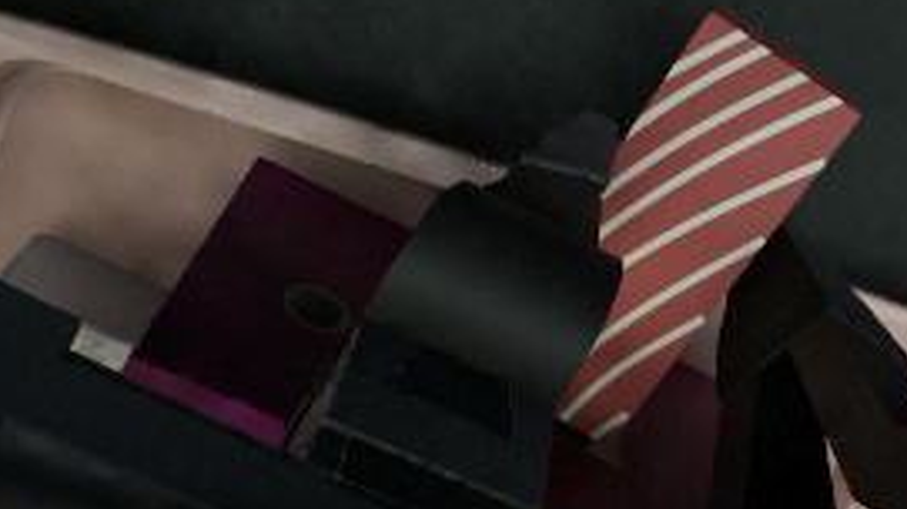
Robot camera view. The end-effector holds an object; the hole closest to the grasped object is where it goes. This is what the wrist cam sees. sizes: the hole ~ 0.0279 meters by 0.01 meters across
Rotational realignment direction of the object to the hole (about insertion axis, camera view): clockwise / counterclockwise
counterclockwise

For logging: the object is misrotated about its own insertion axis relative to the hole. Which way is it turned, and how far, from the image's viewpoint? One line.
clockwise 12 degrees

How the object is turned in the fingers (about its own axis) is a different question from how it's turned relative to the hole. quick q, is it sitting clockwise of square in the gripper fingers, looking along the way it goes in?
yes
